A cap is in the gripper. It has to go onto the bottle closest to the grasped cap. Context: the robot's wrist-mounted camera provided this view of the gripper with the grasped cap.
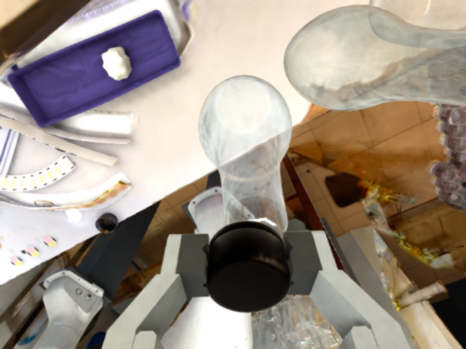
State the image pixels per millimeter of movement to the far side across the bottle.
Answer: 1.9

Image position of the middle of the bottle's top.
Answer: [257, 241]

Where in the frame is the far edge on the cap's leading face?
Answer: [248, 276]

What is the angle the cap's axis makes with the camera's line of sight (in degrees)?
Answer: 44°

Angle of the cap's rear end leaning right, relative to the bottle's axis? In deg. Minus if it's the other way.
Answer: 1

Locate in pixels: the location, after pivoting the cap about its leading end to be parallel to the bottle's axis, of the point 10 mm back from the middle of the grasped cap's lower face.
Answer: [247, 268]

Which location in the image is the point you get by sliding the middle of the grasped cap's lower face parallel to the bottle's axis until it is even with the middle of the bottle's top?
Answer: [245, 242]

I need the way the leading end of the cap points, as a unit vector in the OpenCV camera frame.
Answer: [-0.01, -0.47, 0.88]

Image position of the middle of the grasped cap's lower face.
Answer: [246, 250]

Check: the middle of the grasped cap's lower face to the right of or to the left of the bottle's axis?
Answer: left

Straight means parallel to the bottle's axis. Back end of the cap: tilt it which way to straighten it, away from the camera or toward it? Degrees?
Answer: Toward the camera, 3°

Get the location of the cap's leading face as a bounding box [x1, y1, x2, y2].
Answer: [208, 220, 283, 276]
